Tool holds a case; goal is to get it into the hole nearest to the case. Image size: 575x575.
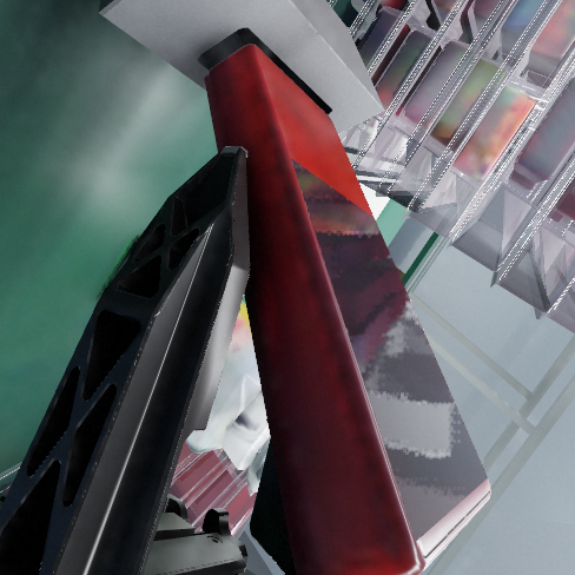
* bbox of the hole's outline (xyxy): [194, 24, 334, 134]
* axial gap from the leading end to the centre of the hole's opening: 3.5 mm

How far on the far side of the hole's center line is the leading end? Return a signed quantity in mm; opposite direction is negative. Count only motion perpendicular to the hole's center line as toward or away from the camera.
0.3

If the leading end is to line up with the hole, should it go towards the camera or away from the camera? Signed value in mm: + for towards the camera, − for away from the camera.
0.3
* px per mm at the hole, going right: 2.7
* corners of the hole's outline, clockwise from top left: (194, 59), (245, 24), (334, 111), (291, 134)
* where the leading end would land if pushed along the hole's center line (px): (271, 88)
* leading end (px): (273, 95)

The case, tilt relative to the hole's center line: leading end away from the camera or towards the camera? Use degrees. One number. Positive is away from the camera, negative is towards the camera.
0

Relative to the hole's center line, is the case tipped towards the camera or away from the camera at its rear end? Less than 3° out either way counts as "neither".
neither

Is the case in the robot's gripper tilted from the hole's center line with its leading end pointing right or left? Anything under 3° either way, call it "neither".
left

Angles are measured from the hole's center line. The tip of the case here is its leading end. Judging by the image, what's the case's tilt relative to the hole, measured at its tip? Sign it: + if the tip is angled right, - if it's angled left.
-4°
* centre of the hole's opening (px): (271, 87)
